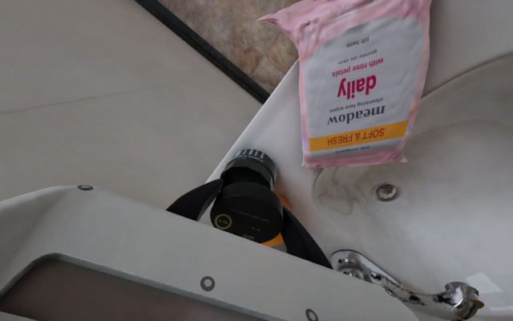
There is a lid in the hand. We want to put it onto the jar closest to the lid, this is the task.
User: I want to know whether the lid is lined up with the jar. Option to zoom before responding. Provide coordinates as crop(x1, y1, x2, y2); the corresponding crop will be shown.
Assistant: crop(210, 160, 330, 280)
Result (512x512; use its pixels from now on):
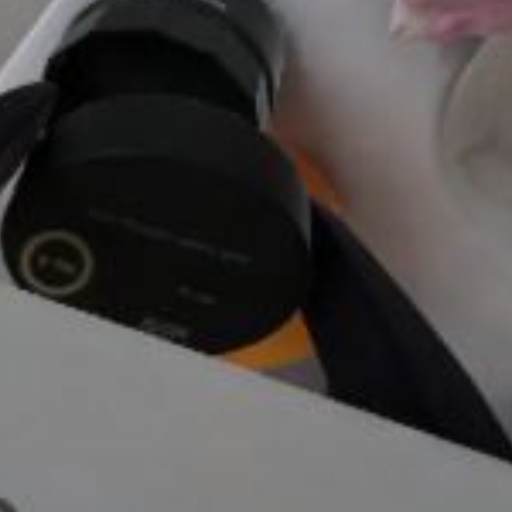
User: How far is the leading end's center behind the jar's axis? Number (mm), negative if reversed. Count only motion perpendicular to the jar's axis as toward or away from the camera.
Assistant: 2
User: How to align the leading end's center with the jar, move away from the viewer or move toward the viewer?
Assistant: toward
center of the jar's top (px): (145, 127)
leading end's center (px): (164, 204)
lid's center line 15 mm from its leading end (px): (155, 252)
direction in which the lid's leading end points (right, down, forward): [0.10, -0.52, 0.85]
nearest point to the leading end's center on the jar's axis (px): (123, 180)
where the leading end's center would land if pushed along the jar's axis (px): (183, 148)
